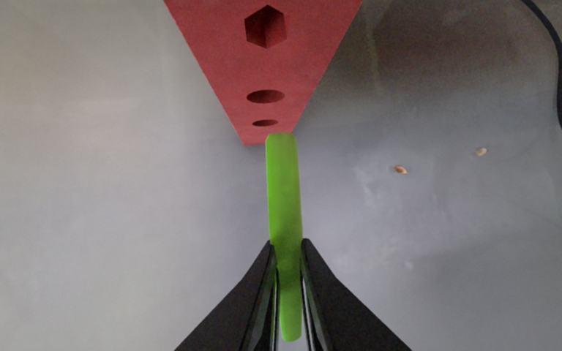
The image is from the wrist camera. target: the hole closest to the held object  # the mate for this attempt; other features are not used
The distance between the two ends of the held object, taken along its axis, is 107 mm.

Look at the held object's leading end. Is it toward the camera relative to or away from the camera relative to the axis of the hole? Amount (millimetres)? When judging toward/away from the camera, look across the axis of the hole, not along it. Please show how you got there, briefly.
Leading end at (280, 134), hole at (266, 97)
Gap along the axis ≈ 22.2 mm
Pushed straight in, it lands at (274, 90)
Its miss has a component of 5.1 px toward the camera
Scale that way ≈ 0.96 px/mm
Offset = 5.1 / 0.96 = 5.3 mm
So: Toward, 5.3 mm
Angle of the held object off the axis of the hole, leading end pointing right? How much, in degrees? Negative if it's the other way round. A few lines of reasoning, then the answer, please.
Leading end at (280, 134)
50 mm back along its center line: (286, 231)
If it were straight, that would be at (294, 233)
The difference has a component of 7.9 px left
At about 1.98 px/mm, that's 7.9 / 1.98 = 4.0 mm
Its rear end leans asin(4.0 / 50) = 5° that way, so its leading end points right
So: 5
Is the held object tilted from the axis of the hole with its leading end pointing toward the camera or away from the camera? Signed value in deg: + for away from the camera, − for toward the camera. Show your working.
Leading end at (280, 134)
50 mm back along its center line: (286, 231)
If it were straight, that would be at (294, 233)
The difference has a component of 2.7 px away from the camera
At about 0.61 px/mm, that's 2.7 / 0.61 = 4.4 mm
Its rear end leans asin(4.4 / 50) = 5° that way, so its leading end points toward the camera
So: -5
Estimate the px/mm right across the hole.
1.9
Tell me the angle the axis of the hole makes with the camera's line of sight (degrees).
64 deg
